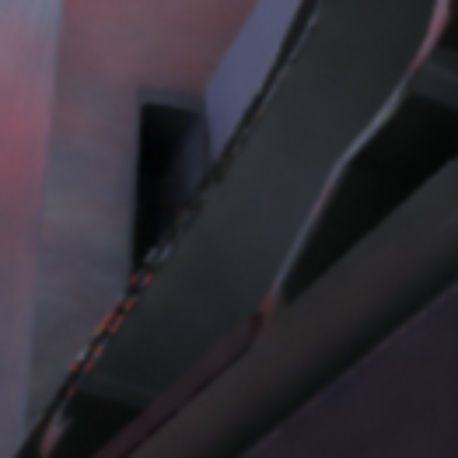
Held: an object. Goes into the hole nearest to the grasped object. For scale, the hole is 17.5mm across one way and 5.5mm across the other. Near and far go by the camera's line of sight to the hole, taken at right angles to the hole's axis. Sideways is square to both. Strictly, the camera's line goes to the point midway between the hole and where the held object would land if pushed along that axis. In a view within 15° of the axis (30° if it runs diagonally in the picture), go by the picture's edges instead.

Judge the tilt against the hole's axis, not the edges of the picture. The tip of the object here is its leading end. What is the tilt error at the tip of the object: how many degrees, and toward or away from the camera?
22° toward the camera

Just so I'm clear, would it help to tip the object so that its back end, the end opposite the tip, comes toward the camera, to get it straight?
Yes

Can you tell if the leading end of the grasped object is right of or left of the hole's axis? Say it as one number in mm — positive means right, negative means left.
+1.8

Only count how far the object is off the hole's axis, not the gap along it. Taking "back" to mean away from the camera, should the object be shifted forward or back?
forward

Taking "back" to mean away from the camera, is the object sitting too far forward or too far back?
too far back

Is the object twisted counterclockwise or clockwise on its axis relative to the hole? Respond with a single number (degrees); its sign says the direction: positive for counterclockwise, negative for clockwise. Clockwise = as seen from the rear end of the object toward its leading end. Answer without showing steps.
-4
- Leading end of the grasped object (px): (229, 153)
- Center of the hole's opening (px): (168, 198)
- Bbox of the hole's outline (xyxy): [130, 100, 203, 301]
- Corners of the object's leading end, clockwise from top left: (201, 89), (243, 104), (259, 221), (213, 206)
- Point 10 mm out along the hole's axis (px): (212, 137)
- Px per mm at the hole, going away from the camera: 10.4
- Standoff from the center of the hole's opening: 4.8 mm
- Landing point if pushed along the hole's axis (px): (208, 181)
